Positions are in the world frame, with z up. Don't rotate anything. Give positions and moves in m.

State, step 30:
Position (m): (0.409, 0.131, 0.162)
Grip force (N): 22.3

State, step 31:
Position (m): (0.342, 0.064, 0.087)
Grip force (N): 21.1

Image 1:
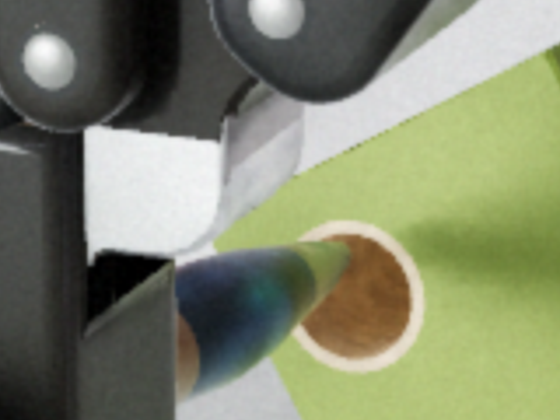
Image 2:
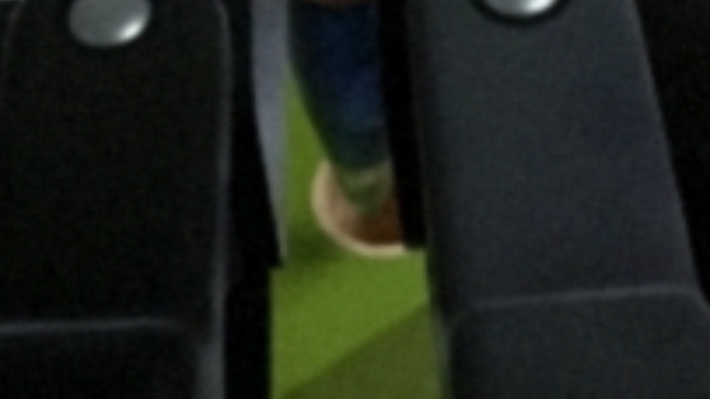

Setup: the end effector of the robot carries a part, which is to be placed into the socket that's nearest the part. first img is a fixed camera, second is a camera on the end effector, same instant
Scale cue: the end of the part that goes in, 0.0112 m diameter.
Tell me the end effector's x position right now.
0.342

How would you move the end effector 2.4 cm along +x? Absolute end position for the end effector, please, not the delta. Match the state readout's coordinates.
(0.366, 0.064, 0.087)

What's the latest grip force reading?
21.1 N
